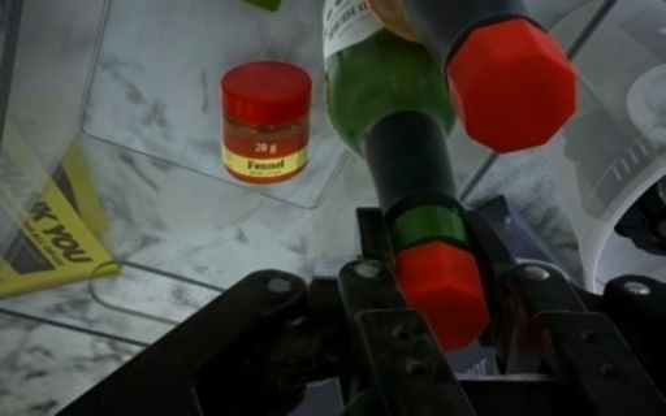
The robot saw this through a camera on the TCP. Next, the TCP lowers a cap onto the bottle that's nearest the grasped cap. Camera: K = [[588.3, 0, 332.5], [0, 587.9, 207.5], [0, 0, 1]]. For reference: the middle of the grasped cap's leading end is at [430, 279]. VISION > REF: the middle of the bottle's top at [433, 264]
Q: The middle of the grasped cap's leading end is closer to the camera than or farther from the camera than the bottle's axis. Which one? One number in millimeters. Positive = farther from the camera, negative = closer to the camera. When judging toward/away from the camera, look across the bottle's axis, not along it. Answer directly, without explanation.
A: 0.5
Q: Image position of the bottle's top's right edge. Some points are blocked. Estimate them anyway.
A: [473, 256]
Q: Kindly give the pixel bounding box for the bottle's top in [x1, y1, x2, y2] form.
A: [393, 235, 472, 292]
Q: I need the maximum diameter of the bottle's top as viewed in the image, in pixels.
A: 80 px
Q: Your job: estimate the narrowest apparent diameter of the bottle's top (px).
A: 55 px
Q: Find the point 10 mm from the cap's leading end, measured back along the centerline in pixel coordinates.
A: [436, 308]
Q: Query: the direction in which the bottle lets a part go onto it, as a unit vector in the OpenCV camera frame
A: [-0.04, -0.63, 0.78]
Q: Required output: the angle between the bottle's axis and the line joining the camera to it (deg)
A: 46°
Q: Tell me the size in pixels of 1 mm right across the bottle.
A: 4.0
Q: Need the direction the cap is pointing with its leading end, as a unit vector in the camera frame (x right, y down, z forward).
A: [-0.02, -0.59, 0.81]
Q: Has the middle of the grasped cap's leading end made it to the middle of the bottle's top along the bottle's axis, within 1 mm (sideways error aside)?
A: no
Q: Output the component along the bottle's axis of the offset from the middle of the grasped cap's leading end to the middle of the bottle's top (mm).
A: 4.1 mm
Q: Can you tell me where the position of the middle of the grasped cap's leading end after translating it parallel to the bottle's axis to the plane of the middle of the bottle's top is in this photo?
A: [427, 267]
